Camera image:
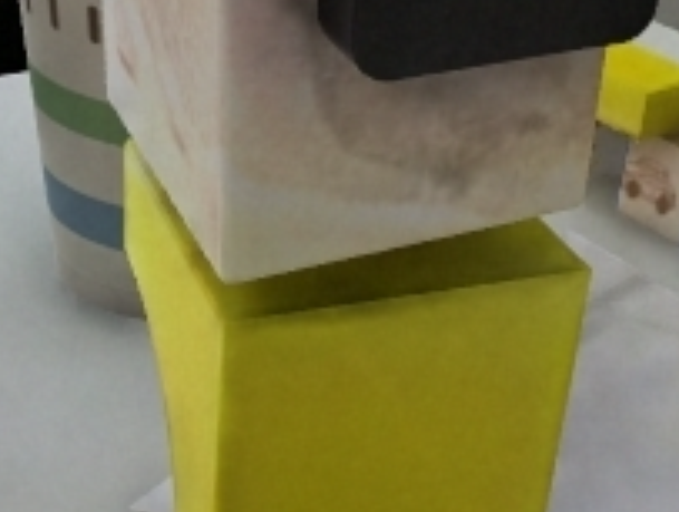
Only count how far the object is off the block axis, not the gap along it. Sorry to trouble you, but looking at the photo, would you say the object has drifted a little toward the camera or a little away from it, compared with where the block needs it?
toward
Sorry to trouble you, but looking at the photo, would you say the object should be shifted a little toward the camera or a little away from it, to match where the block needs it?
away
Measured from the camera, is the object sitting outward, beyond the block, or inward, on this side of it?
Inward
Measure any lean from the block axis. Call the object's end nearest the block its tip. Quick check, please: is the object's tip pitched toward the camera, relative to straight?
No
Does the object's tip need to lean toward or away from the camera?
It needs to lean toward the camera.
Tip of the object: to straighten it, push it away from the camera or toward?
Toward
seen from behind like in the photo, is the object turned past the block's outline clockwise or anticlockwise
anticlockwise
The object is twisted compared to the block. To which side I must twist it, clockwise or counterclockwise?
Clockwise
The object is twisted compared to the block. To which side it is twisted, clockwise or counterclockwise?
Counterclockwise
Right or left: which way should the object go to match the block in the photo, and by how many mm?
Right, 1.3 mm
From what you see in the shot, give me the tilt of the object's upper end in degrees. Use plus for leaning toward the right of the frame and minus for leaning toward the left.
-2°
